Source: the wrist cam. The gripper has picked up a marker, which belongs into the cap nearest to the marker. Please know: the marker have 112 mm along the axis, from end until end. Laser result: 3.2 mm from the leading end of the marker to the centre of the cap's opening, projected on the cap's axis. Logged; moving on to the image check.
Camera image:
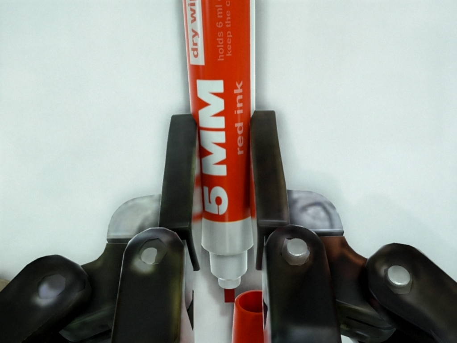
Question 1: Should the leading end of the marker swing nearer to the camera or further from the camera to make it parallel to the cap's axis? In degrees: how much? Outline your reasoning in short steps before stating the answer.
If it were straight, the marker would be seen about 58° from end-on
It's seen about 53° from end-on
Its rear end leans 58 - 53 = 5° nearer to the camera, so its leading end points further from the camera
=> 5 degrees nearer
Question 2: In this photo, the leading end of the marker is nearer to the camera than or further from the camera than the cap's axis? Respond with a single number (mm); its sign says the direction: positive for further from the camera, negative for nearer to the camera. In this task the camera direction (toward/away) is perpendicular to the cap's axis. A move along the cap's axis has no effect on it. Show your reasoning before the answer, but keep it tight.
Leading end at (229, 299), cap at (257, 301)
Gap along the axis ≈ 3.2 mm
Pushed straight in, it lands at (230, 308)
Its miss has a component of 6.4 px nearer to the camera
Scale that way ≈ 1.78 px/mm
Offset = 6.4 / 1.78 = 3.6 mm
=> -3.6
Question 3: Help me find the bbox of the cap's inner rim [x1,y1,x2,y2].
[238, 291, 275, 312]
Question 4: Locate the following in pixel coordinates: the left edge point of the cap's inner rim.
(238, 301)
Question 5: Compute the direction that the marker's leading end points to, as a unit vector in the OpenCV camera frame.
[0.03, 0.94, 0.34]
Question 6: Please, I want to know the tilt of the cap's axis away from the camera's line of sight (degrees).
57
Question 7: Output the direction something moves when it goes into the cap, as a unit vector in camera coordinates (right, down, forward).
[0.03, 0.96, 0.27]
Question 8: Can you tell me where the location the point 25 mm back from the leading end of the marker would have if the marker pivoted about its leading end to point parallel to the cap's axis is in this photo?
(227, 225)
